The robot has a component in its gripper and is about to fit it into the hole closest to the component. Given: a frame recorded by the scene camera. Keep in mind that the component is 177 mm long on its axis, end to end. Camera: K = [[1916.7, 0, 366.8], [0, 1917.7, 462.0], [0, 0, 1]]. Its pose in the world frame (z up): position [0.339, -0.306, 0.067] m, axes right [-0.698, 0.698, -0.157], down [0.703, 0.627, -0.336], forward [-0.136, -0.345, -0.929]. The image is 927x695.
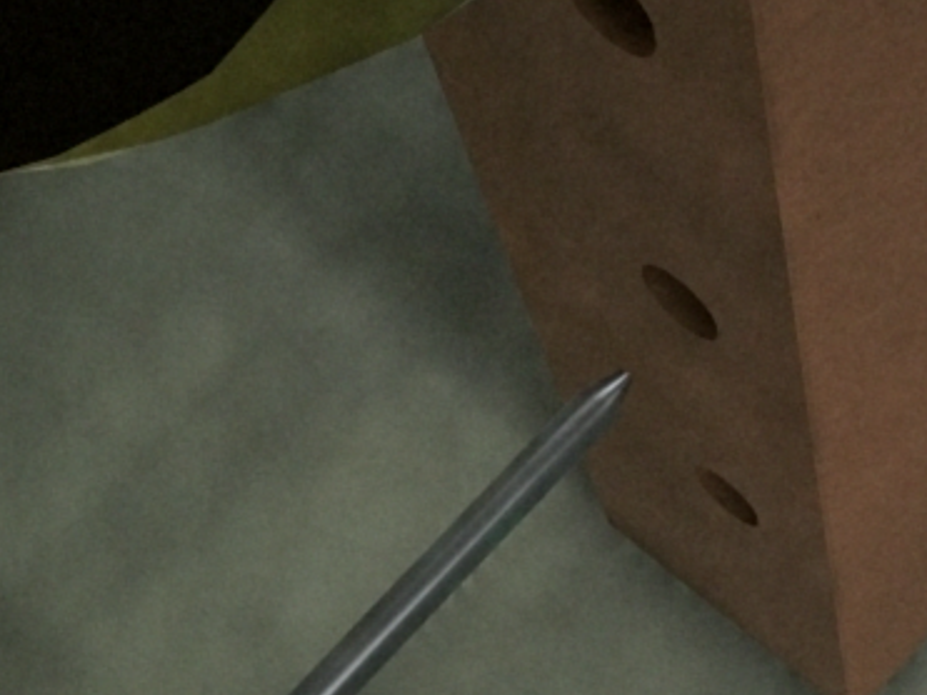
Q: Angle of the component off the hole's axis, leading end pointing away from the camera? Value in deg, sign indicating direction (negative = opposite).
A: -0.4
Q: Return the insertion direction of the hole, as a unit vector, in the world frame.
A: [-1.00, 0.00, 0.00]
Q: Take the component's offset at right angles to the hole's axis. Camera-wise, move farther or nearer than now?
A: Nearer
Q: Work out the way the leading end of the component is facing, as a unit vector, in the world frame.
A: [-1.00, -0.02, 0.01]
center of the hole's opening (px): (679,302)
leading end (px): (626,374)
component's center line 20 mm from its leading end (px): (479,531)
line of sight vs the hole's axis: 72.3 degrees
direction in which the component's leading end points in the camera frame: [0.69, -0.72, 0.13]
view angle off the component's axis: 75.3 degrees
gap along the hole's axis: 7.6 mm
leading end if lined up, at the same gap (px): (623,360)
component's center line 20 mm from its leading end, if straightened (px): (476,528)
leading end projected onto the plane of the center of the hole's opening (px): (682,317)
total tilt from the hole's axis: 1.1 degrees
